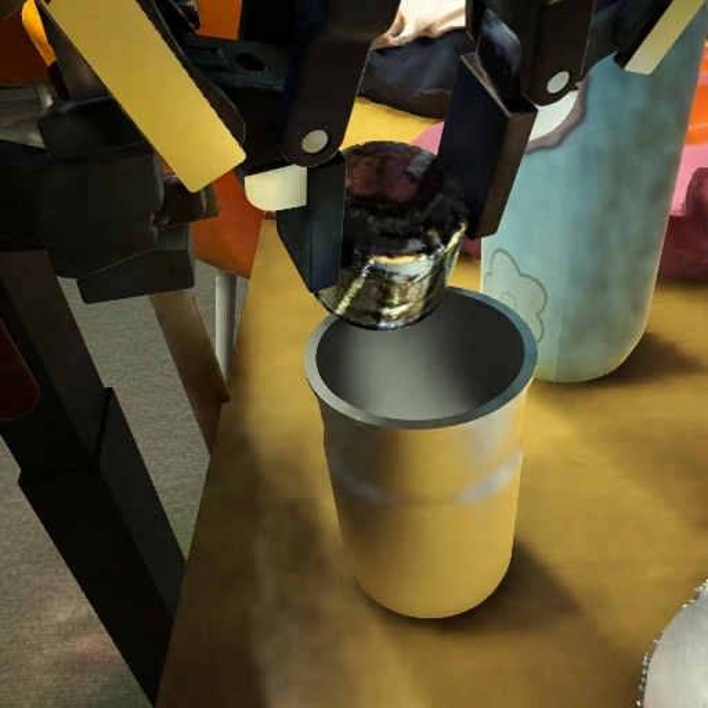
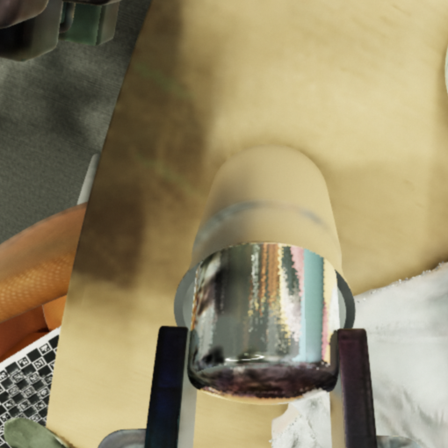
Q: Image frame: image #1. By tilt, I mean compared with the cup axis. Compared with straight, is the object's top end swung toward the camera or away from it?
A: The top end is swung toward the camera.
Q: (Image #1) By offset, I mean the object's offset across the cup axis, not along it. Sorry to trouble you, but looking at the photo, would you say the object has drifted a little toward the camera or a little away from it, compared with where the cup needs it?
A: away
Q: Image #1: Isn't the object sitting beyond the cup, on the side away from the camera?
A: Yes
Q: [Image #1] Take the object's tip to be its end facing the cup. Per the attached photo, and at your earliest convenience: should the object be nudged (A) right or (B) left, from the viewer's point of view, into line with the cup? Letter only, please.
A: A
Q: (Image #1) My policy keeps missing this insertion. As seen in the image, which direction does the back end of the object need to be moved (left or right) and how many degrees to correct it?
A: Left, 9 degrees
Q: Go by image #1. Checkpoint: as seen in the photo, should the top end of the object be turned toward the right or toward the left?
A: left
